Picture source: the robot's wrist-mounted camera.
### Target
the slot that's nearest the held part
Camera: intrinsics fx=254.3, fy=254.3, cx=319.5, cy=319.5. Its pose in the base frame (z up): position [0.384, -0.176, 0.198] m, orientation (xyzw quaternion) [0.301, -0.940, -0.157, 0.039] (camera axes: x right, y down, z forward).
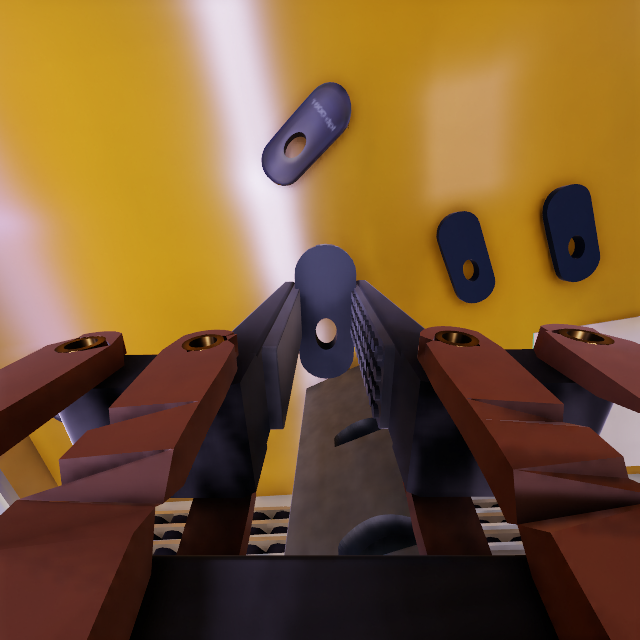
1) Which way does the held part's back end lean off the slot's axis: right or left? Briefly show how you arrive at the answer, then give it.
Leading end at [326, 375]
50 mm back along its center line: [325, 263]
If it were straight, that would be at [269, 276]
The difference has a component of 53.5 px right
At about 2.55 px/mm, that's 53.5 / 2.55 = 21.0 mm
Its back end leans asin(21.0 / 50) = 25° that way, so its leading end points left
So: Right
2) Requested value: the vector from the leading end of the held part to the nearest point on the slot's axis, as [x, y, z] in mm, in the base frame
[0.1, 0.3, -2.2]
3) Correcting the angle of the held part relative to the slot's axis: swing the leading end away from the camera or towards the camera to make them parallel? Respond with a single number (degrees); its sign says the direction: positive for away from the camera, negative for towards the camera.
-10
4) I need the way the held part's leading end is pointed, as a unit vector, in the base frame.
[-0.59, 0.80, -0.05]
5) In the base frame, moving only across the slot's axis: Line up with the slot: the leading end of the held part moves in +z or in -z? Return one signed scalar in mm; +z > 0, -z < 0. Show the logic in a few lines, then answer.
Move right ≈ 0.3 mm, along [-0.44, -0.86, -0.26]
Move away from the camera ≈ 2.2 mm, along [0.12, 0.23, -0.97]
z: 0.3 × -0.26 + 2.2 × -0.97 = -2.2 mm
So: -2.2
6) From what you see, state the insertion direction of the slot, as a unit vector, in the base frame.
[-0.89, 0.45, 0.00]
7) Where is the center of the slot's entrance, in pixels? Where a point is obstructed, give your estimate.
[358, 428]
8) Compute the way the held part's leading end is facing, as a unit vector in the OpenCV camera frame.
[0.02, 0.93, 0.36]
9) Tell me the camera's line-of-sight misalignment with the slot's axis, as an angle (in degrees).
50
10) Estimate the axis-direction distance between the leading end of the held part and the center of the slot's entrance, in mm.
35.7
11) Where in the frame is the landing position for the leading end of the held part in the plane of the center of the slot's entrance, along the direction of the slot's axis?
[360, 431]
